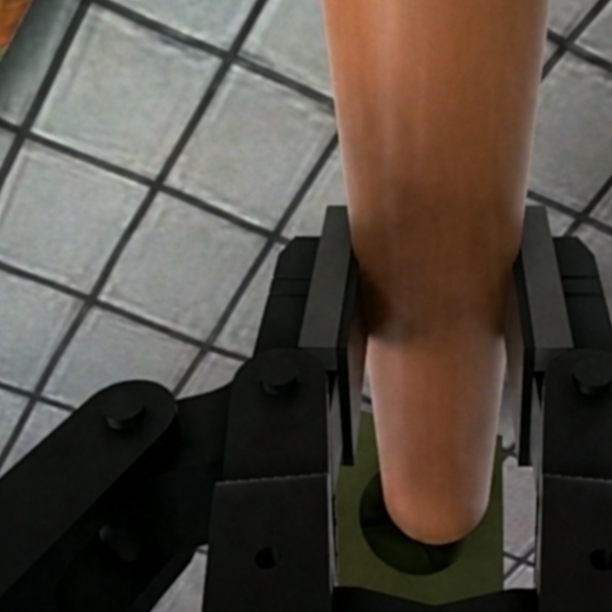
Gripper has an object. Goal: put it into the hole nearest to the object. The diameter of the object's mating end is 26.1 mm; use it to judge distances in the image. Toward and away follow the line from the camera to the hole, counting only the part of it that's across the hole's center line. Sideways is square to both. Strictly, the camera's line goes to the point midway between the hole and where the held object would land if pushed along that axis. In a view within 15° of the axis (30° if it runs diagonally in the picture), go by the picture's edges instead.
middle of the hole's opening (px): (415, 516)
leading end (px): (436, 490)
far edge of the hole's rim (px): (439, 471)
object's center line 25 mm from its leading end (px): (436, 454)
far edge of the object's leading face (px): (458, 443)
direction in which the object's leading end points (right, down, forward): [0.01, 0.63, 0.78]
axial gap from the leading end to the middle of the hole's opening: 18 mm
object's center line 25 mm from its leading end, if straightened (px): (462, 440)
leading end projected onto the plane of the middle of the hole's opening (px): (419, 521)
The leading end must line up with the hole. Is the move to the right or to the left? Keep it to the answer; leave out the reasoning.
left
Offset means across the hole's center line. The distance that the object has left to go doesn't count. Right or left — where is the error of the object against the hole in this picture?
Right
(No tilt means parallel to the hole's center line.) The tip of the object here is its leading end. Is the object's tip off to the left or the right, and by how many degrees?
The right, 9°
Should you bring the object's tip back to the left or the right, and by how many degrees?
The left, 9°
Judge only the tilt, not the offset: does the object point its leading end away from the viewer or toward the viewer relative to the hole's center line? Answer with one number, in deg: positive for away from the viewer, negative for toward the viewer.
14
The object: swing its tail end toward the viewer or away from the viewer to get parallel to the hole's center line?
away
